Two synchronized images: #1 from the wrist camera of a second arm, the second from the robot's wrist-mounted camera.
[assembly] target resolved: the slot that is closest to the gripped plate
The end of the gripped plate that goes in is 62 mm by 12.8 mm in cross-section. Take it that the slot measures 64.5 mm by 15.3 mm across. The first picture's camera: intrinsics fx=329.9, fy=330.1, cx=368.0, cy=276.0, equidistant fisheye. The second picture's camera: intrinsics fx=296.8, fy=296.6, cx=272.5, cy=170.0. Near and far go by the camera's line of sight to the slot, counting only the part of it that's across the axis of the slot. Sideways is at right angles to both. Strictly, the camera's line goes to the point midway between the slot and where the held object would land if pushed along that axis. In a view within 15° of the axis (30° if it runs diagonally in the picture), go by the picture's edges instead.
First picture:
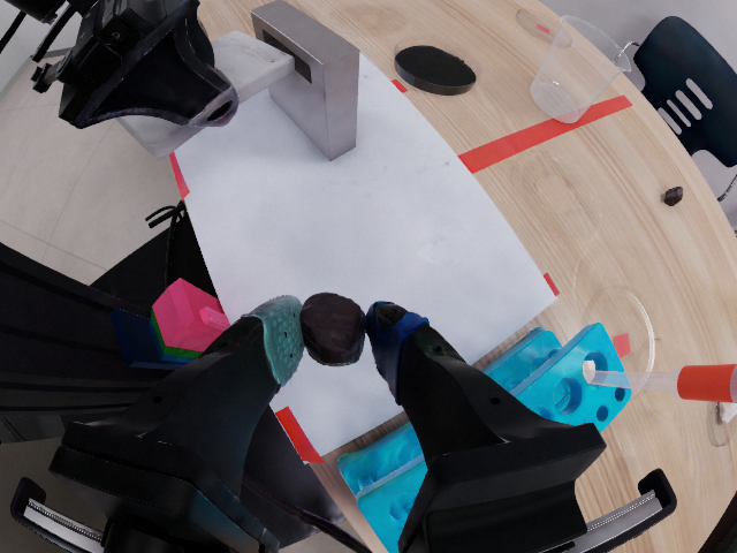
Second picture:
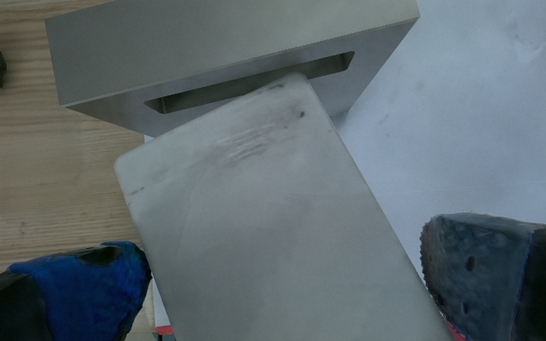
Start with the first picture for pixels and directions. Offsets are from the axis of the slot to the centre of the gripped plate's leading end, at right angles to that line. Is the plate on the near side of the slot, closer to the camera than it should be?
No
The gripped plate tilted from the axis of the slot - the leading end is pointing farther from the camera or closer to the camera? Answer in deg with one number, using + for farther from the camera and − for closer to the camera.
16.5
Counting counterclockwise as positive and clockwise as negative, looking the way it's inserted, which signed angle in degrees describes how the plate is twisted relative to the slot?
-2.6°
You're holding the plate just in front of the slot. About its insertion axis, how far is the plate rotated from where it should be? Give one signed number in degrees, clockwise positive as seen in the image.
+2.6°
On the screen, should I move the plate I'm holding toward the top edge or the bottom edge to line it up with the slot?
bottom
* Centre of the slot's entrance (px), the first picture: [285, 53]
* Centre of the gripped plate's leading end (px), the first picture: [264, 48]
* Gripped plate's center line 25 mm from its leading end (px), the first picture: [235, 63]
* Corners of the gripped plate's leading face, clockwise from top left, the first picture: [237, 29], [296, 56], [295, 72], [238, 43]
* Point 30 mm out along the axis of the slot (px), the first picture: [244, 73]
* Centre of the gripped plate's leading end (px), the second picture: [211, 118]
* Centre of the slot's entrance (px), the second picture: [250, 85]
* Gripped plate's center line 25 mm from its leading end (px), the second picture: [244, 189]
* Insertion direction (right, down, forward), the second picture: [-0.22, -0.97, 0.06]
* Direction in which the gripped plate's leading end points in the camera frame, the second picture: [-0.43, -0.87, 0.22]
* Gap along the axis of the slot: 8 mm
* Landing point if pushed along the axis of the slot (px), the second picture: [206, 94]
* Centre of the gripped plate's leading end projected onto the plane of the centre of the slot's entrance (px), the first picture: [275, 44]
